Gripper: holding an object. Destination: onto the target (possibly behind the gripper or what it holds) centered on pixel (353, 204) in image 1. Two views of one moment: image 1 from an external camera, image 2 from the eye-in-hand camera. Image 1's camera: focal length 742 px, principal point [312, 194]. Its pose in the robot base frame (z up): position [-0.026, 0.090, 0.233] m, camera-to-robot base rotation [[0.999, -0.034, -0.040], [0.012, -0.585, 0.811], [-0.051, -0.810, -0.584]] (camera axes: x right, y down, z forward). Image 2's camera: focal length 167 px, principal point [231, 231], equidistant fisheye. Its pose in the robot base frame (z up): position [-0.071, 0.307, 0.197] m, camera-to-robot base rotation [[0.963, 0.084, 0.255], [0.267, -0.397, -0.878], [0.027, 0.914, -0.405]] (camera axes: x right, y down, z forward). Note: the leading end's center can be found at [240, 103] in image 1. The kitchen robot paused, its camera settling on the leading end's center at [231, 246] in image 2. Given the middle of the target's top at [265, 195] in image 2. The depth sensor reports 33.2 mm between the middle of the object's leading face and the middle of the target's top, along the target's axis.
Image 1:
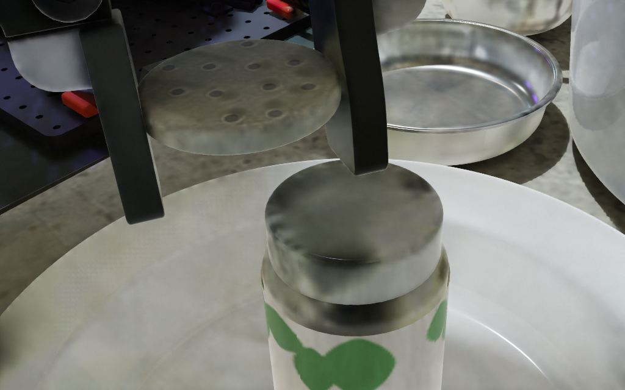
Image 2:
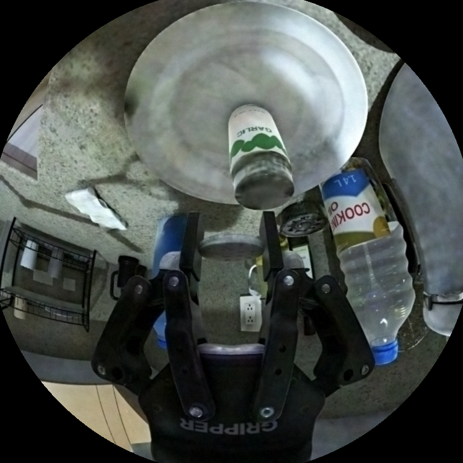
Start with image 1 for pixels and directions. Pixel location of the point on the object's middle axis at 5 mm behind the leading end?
[237, 79]
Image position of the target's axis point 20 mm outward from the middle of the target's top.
[351, 129]
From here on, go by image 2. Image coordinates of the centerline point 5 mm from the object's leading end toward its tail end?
[231, 254]
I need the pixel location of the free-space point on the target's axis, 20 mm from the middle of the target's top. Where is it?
[269, 221]
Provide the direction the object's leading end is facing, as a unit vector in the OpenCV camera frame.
[-0.01, -0.91, 0.41]
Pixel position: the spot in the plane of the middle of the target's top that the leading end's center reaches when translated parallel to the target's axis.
[230, 199]
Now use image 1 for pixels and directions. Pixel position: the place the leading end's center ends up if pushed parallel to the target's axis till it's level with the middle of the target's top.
[256, 236]
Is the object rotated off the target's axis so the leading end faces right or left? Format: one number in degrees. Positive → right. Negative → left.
1
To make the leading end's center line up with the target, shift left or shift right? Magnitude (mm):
22.1 mm right
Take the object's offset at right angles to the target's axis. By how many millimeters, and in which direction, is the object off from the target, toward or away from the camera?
9.2 mm toward the camera
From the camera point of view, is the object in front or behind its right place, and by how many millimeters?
In front, 9.2 mm
